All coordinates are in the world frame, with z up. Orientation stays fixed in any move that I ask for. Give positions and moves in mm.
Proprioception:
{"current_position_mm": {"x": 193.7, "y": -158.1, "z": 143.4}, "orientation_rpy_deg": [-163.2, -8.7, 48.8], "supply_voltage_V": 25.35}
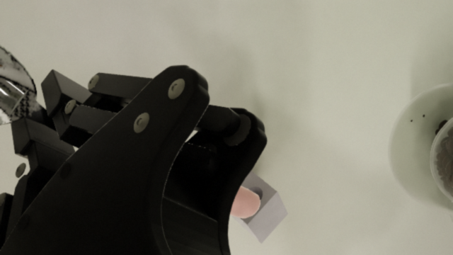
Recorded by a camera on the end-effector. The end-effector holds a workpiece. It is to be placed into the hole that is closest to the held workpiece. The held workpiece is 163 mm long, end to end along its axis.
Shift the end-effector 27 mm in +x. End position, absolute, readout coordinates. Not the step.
{"x": 220.7, "y": -158.1, "z": 143.4}
